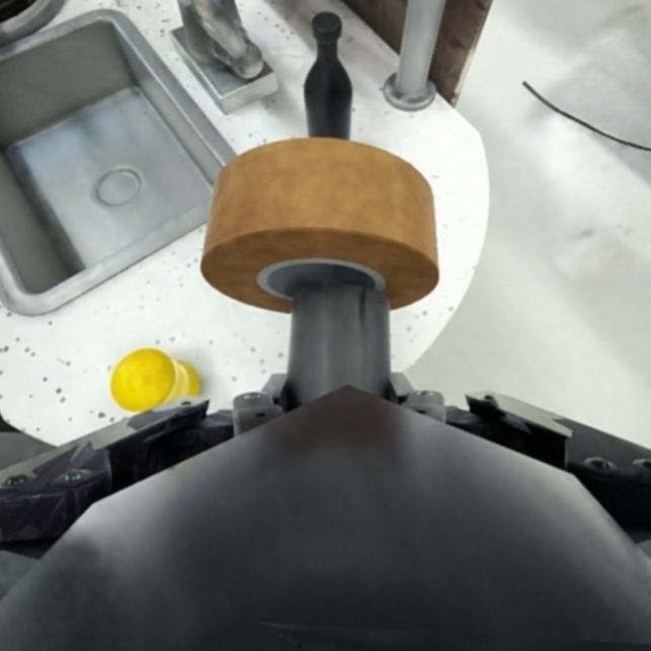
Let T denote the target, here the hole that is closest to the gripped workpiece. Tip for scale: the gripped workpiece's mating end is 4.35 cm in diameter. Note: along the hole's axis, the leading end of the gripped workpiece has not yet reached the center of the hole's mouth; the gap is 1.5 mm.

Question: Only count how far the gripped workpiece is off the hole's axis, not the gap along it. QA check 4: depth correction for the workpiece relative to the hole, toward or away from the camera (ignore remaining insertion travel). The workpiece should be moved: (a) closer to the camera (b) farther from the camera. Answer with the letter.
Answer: a

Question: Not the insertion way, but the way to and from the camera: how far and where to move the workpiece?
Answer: 16.1 mm closer to the camera
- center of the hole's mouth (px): (321, 284)
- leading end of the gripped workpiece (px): (340, 301)
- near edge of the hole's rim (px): (320, 262)
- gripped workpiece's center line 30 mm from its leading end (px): (339, 368)
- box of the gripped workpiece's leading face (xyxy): [292, 283, 389, 315]
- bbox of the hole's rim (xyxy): [267, 263, 375, 301]
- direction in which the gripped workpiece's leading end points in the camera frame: [0.01, -0.92, 0.38]
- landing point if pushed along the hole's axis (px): (341, 298)
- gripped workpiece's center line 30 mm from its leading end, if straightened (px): (339, 368)
